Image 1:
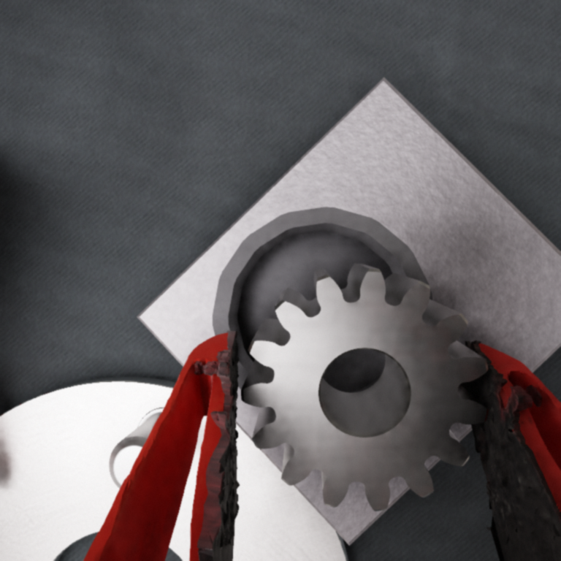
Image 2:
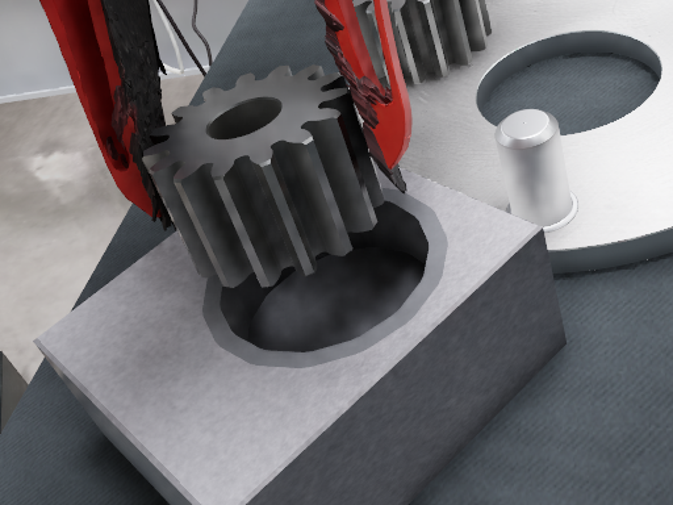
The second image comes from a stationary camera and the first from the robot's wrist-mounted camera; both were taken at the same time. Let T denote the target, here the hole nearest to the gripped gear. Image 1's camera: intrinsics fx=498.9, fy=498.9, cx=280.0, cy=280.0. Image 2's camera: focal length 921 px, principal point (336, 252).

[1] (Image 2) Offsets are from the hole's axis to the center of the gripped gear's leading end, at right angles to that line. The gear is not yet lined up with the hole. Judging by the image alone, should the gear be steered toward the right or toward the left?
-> Toward the right
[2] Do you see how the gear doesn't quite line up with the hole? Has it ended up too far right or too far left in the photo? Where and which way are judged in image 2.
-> It's ended up too far left.
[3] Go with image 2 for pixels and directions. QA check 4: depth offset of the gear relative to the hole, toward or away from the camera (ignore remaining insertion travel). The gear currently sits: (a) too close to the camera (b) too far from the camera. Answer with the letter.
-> b
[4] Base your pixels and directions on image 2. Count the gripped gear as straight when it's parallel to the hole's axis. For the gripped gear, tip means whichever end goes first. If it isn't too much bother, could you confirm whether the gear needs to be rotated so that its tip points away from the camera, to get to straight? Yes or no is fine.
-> Yes
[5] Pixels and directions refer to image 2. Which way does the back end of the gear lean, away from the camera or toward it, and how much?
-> Away from the camera, 6 degrees.
